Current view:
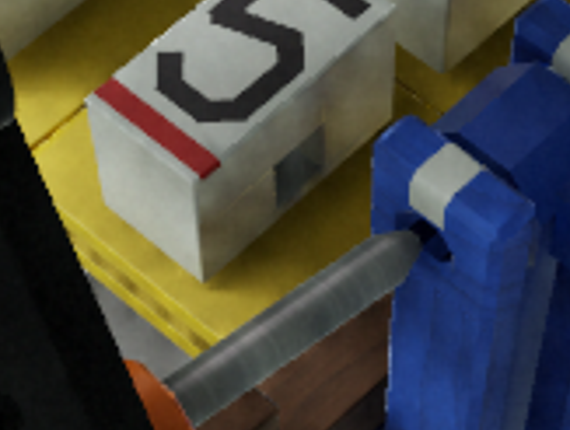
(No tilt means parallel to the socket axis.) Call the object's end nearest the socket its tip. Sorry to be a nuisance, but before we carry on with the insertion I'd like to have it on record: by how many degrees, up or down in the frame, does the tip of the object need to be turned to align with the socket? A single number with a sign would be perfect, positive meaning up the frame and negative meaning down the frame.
+6°
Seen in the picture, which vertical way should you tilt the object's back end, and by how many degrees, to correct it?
Down, 6°
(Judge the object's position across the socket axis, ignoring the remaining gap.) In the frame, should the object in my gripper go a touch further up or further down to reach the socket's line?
down
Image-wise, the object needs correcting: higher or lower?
Lower
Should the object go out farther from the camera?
Yes
